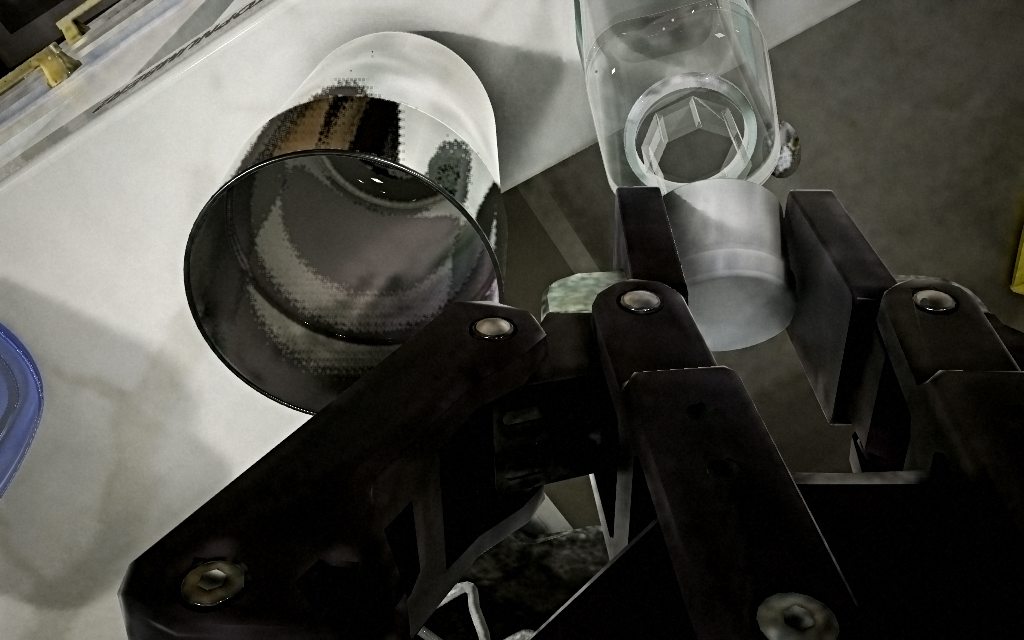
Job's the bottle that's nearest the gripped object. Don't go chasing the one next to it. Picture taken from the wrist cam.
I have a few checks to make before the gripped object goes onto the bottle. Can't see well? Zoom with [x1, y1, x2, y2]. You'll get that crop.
[570, 60, 870, 360]
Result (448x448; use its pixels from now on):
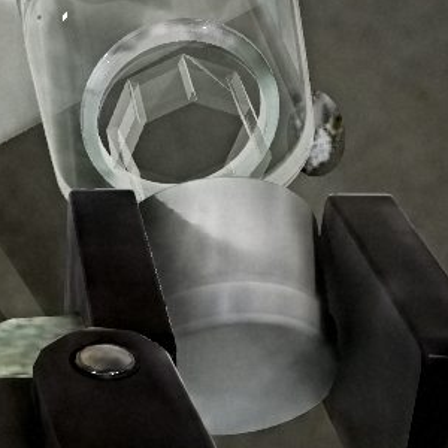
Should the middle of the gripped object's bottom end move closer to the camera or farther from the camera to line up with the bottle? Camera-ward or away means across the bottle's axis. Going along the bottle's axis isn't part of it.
closer
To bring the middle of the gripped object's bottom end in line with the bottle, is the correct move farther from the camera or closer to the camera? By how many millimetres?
closer, 4.8 mm
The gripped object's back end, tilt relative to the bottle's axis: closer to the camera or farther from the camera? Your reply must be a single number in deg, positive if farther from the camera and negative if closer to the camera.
+23
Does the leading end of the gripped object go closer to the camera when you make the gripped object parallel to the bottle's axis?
no
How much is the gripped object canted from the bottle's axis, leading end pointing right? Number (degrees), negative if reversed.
+6
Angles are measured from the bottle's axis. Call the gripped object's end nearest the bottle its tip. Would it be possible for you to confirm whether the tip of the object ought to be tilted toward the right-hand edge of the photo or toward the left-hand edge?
It ought to be tilted toward the left-hand edge.
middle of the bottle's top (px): [192, 163]
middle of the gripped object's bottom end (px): [212, 241]
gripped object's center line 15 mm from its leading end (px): [226, 352]
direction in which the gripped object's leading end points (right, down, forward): [0.00, -0.85, 0.53]
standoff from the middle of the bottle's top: 10.6 mm
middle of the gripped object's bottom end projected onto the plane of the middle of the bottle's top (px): [200, 198]
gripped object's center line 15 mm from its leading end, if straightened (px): [230, 310]
